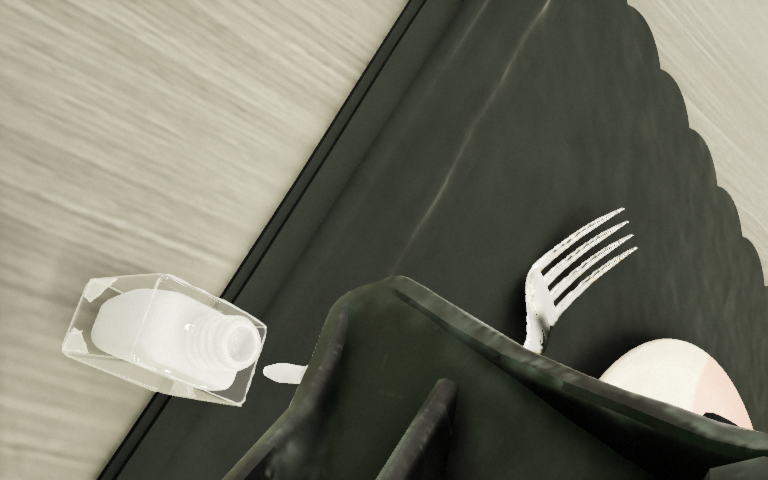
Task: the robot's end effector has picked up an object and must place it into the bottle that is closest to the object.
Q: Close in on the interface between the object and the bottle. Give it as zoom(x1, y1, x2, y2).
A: zoom(180, 290, 350, 460)
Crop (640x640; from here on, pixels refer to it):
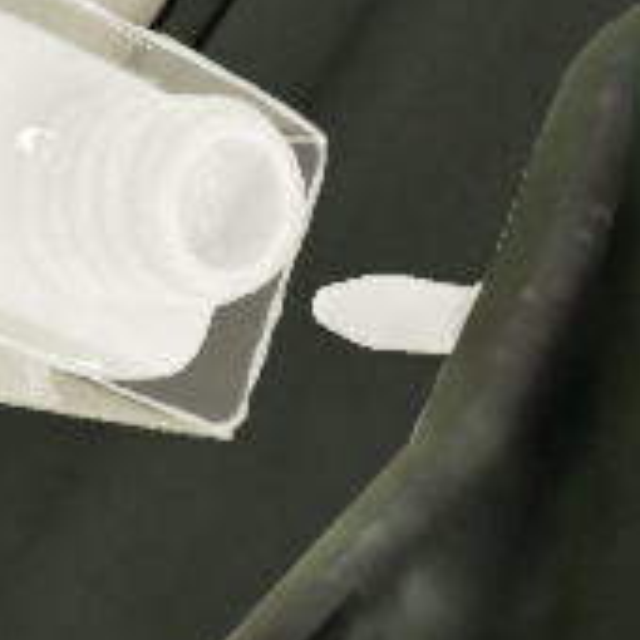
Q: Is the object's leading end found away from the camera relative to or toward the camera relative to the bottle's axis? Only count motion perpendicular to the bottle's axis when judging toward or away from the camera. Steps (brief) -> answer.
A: Leading end at [331, 305], bottle at [234, 203]
Gap along the axis ≈ 14.8 mm
Pushed straight in, it lands at [155, 290]
Its miss has a component of 71.0 px toward the camera
Scale that way ≈ 14.77 px/mm
Offset = 71.0 / 14.77 = 4.8 mm
Final answer: toward
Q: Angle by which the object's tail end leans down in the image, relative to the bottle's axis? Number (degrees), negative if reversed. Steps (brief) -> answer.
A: Leading end at [331, 305]
10 mm back along its center line: [458, 320]
If it were straight, that would be at [461, 315]
The difference has a component of 5.3 px down in the image
At about 20.66 px/mm, that's 5.3 / 20.66 = 0.3 mm
Its tail end leans asin(0.3 / 10) = 2° that way, so its leading end points up in the image
Final answer: 2
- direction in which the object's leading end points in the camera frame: [-0.71, 0.02, 0.70]
